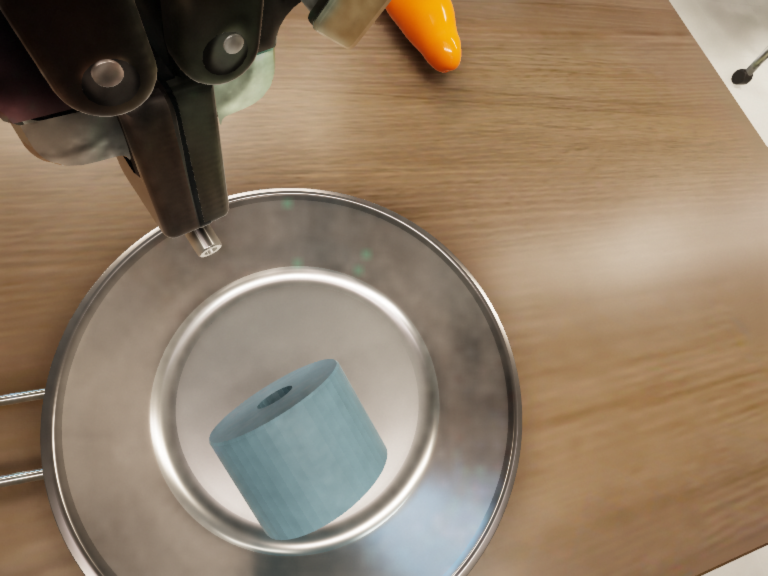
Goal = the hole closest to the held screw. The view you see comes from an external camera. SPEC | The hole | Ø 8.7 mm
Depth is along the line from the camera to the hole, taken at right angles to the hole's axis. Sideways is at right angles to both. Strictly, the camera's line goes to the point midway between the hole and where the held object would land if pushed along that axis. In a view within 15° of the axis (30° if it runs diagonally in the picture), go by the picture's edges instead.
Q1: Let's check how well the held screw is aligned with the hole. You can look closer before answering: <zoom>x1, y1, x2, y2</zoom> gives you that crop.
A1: <zoom>100, 180, 350, 430</zoom>
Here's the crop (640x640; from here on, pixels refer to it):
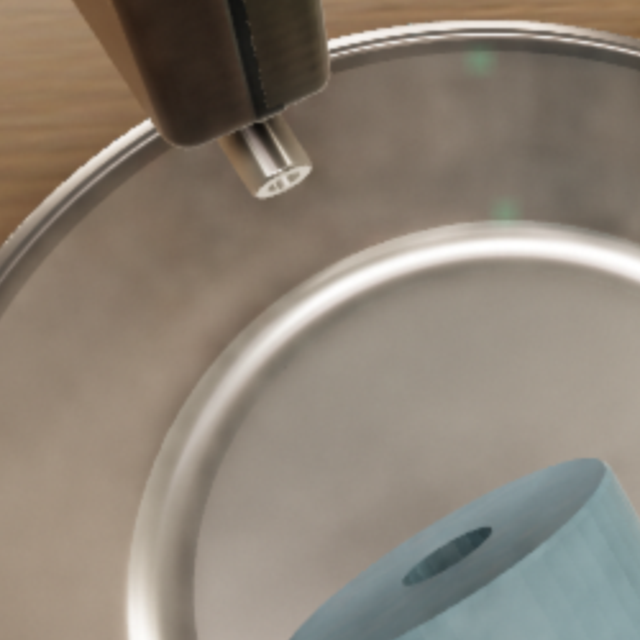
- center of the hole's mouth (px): [447, 555]
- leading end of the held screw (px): [284, 182]
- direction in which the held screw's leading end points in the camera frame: [0.54, 0.84, -0.01]
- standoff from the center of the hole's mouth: 35 mm
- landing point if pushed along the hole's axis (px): [487, 529]
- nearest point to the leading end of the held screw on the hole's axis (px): [239, 203]
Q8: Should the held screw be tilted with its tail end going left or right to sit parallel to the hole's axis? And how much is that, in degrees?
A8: 2 deg right
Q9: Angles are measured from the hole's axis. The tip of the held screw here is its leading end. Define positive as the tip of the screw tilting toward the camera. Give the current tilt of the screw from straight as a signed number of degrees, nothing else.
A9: 9
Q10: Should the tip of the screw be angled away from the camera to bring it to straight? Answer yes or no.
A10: yes
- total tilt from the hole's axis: 10 deg
